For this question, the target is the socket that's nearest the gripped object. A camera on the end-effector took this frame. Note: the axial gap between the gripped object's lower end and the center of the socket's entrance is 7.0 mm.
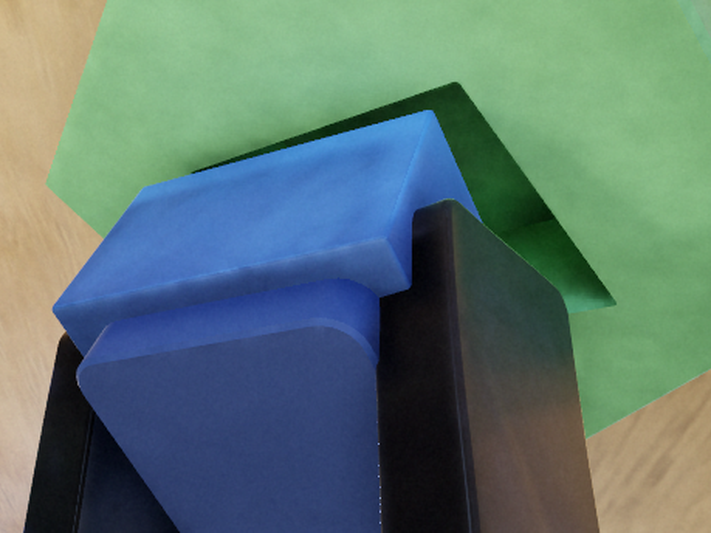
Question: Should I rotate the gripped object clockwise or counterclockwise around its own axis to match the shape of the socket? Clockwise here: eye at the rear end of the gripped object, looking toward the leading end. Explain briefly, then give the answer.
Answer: Across its leading end, its midline runs from (213, 306) to (496, 250)
Matched to the socket, that would run from (222, 319) to (487, 234)
So it's rolled about 7° clockwise
Final answer: counterclockwise
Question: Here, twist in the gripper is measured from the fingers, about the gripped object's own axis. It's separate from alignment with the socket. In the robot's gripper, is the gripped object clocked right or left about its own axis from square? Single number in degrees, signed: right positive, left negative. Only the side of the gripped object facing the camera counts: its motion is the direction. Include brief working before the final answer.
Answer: Across its leading end, its midline runs from (213, 306) to (496, 250)
Square in the fingers, that would run from (222, 320) to (487, 234)
So it's rolled about 7° right
Final answer: 7
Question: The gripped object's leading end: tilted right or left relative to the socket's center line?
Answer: right
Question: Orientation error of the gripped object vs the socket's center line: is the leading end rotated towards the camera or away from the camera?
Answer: away
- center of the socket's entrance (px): (400, 238)
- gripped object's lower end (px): (344, 280)
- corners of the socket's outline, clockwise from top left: (188, 172), (458, 80), (618, 305), (359, 349)
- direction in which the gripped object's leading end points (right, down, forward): [0.27, -0.52, 0.81]
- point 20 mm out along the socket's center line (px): (354, 404)
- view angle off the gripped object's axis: 42°
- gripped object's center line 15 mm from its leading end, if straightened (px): (303, 411)
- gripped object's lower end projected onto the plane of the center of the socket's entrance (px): (360, 228)
